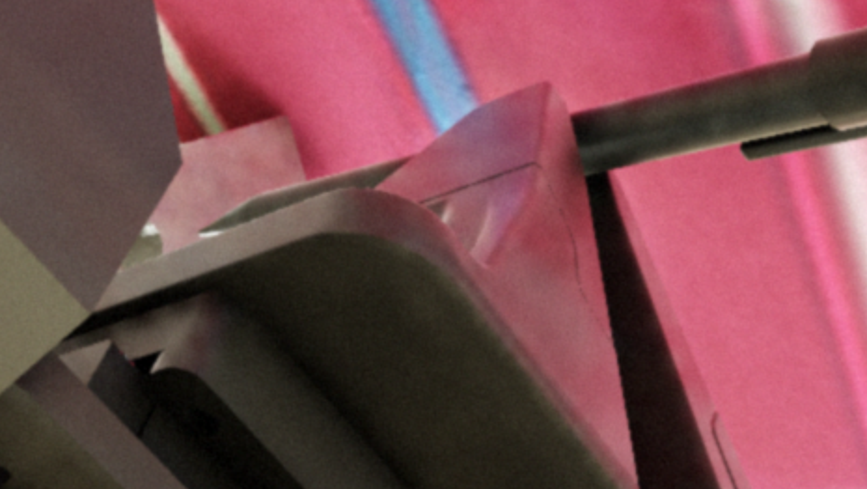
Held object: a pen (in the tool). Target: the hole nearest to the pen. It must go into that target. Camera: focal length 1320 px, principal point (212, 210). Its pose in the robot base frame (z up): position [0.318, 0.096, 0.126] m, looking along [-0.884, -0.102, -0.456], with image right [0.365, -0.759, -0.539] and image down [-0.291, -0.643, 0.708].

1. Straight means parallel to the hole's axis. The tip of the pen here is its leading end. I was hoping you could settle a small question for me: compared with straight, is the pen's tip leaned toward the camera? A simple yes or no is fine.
Yes
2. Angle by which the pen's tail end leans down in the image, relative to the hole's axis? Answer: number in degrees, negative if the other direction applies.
-1.0
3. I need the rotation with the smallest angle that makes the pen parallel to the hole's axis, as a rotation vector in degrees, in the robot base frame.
[-1, -6, 3]
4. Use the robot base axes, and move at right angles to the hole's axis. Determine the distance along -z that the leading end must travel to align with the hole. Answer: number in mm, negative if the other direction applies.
-2.7
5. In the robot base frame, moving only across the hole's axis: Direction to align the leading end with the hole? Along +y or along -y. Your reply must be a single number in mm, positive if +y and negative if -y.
+2.0
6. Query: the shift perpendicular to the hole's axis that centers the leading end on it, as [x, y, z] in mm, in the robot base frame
[0.5, 2.0, 2.7]
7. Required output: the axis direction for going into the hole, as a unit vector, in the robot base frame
[-0.97, 0.25, 0.00]
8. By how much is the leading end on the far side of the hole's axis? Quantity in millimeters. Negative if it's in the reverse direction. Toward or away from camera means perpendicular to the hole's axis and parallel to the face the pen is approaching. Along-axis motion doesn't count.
+3.4
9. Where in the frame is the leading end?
(199, 233)
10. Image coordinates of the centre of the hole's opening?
(138, 246)
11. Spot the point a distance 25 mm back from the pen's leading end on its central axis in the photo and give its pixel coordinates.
(309, 207)
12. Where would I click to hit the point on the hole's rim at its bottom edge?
(144, 273)
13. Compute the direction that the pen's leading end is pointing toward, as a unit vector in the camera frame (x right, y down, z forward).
[-0.62, 0.16, 0.77]
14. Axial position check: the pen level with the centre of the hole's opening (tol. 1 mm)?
No
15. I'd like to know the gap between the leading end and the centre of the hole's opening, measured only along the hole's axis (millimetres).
13.4
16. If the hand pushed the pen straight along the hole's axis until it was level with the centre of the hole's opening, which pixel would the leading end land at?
(156, 242)
